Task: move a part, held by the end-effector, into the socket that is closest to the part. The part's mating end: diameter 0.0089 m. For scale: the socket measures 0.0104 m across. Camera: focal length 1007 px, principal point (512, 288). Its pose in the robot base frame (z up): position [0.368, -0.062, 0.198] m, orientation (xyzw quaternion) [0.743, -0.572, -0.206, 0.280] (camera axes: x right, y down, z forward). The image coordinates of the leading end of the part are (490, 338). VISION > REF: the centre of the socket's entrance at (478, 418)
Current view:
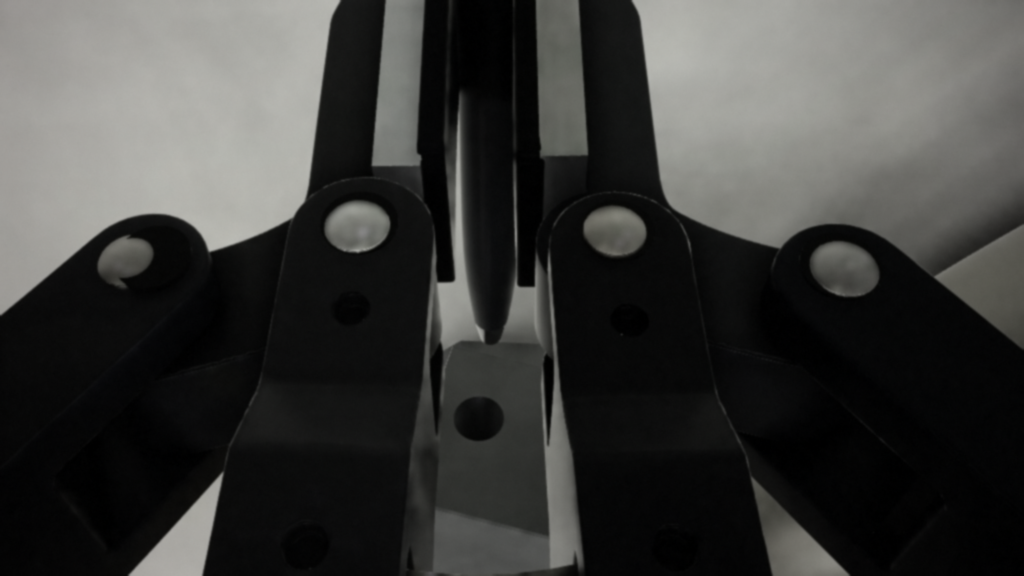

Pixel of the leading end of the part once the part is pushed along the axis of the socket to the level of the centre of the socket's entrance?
(491, 436)

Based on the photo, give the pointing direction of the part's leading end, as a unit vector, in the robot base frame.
[-0.94, -0.23, -0.24]

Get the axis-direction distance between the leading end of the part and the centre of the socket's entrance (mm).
36.1 mm

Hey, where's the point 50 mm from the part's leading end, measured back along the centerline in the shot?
(492, 138)

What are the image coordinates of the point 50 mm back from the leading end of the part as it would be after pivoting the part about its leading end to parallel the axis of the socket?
(488, 131)

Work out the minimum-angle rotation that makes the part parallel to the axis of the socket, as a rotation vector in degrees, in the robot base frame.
[0, 1, 1]

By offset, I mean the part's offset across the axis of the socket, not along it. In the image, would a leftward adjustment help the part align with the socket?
Yes

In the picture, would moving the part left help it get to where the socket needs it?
Yes

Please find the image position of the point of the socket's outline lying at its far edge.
(478, 396)

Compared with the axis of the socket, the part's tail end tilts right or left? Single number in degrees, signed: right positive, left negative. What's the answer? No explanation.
1

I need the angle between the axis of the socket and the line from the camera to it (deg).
29°

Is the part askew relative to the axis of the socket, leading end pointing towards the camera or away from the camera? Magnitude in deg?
away, 1°

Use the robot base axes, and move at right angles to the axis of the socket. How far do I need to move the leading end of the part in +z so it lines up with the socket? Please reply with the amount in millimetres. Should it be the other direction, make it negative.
-4.1

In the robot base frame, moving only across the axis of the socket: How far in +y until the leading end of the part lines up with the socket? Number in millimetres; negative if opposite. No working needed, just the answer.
2.8

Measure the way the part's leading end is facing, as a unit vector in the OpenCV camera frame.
[-0.02, 0.58, 0.82]

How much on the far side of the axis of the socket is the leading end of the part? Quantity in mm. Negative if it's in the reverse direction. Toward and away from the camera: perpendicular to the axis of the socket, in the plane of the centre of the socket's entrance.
-4.3

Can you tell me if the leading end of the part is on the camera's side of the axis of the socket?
yes

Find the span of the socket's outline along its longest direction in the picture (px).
50 px

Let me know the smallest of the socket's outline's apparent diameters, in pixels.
44 px
